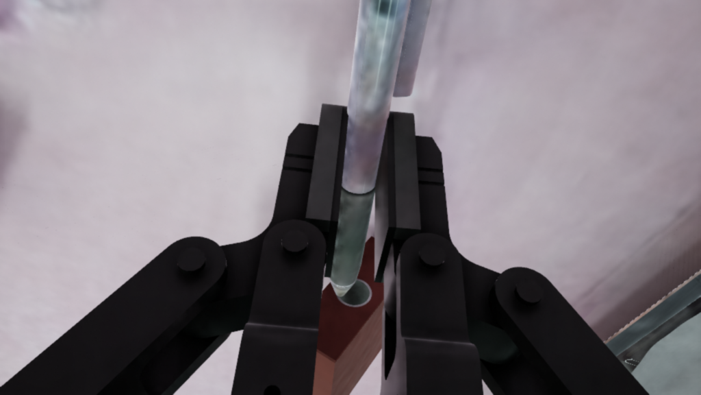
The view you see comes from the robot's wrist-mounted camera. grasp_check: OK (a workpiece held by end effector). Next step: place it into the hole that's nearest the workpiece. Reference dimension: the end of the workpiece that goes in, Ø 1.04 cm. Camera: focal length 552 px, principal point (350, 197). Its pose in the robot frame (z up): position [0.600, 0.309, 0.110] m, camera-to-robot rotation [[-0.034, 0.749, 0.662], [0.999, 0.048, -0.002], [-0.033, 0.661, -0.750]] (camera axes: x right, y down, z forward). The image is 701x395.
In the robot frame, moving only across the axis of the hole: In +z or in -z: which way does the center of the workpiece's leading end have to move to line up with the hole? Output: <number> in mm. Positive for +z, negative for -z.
-3.8
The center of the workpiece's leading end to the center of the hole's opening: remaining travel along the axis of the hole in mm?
3.4 mm
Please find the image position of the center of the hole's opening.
(353, 292)
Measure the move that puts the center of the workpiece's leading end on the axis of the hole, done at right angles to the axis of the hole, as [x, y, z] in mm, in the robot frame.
[0.3, 4.8, -3.8]
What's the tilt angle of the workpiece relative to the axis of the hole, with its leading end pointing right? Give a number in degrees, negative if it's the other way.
-1
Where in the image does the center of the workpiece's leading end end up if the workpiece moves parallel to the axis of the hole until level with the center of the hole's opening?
(339, 299)
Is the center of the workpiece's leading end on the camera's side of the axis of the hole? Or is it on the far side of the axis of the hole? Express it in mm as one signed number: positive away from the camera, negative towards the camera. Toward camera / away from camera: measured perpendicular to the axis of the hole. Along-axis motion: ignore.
-4.1
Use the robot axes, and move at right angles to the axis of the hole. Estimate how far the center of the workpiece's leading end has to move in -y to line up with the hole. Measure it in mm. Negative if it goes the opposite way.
-4.8
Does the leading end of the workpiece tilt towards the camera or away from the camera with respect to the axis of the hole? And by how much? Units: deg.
4 degrees away
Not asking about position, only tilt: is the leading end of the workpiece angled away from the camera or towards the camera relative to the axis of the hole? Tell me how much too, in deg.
4 degrees away
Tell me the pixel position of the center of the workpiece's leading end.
(340, 293)
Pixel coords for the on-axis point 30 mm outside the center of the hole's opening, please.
(362, 231)
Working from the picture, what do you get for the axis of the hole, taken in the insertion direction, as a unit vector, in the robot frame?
[1.00, -0.05, 0.00]
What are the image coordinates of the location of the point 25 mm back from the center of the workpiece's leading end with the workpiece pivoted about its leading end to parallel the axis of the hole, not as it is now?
(346, 242)
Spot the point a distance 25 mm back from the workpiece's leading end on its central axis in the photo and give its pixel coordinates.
(347, 246)
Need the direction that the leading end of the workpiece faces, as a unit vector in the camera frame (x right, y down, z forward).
[-0.10, 0.69, 0.72]
